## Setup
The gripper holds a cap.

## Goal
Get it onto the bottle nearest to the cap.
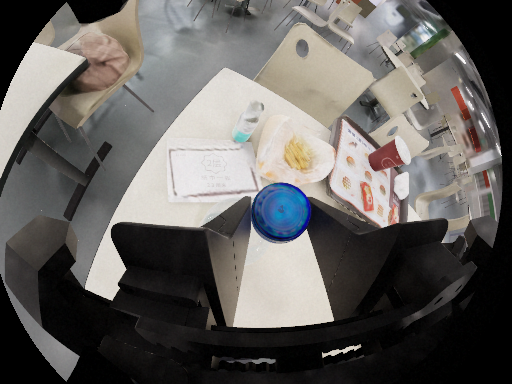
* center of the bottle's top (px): (252, 229)
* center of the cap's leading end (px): (278, 216)
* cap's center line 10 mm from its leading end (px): (281, 212)
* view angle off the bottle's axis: 19 degrees
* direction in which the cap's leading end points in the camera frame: [-0.01, 0.34, 0.94]
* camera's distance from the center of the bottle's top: 13.7 cm
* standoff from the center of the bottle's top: 33.0 mm
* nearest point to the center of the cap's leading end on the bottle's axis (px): (270, 228)
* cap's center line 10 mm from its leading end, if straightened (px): (287, 214)
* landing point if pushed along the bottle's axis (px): (258, 220)
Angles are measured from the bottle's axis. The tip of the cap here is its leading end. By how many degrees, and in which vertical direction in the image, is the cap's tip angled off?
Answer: 9° down
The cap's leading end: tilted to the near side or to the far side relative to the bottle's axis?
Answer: far side
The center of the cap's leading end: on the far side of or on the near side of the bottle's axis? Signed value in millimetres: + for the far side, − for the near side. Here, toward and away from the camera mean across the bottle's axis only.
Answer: +6.1
